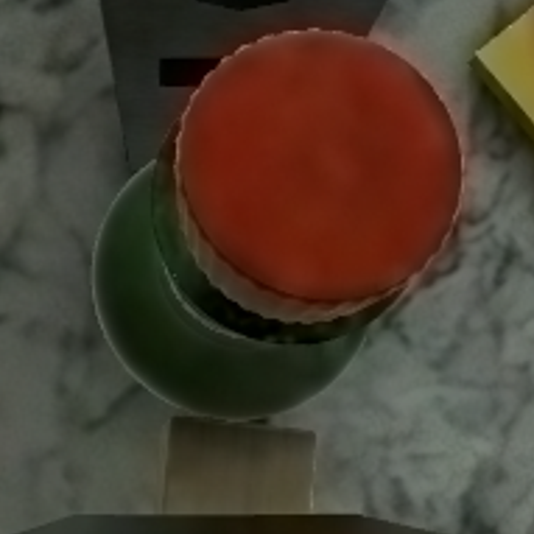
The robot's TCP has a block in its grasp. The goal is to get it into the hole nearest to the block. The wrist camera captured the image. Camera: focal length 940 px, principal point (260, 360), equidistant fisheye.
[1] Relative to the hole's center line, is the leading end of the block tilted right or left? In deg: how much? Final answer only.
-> right, 6.3°
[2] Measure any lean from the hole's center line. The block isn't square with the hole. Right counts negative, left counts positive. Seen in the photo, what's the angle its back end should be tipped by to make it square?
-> -6.3°
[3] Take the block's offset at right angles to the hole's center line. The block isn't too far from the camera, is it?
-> No, it isn't.
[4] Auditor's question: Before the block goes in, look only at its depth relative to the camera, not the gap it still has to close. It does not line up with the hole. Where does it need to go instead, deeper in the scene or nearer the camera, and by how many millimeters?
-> Deeper in the scene, 4.6 mm
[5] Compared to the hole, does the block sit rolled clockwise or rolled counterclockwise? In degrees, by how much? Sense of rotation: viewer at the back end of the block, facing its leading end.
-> clockwise, 7.2°
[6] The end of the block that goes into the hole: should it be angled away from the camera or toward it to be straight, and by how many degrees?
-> Toward the camera, 10.4°
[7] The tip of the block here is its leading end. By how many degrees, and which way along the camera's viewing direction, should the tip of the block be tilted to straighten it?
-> 10.4° toward the camera
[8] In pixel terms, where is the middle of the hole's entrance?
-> (228, 72)
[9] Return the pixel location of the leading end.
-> (237, 427)
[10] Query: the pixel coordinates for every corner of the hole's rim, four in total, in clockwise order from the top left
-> (157, 57), (304, 58), (292, 86), (158, 86)
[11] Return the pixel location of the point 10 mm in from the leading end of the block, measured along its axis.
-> (232, 484)
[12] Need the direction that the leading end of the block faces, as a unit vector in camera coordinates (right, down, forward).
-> [0.08, -0.98, 0.21]
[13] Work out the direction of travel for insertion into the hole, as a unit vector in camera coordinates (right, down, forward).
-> [-0.03, -1.00, 0.03]
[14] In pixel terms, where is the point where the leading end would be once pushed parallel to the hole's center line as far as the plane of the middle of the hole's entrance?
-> (228, 64)
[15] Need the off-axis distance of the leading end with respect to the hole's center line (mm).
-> 4.6 mm
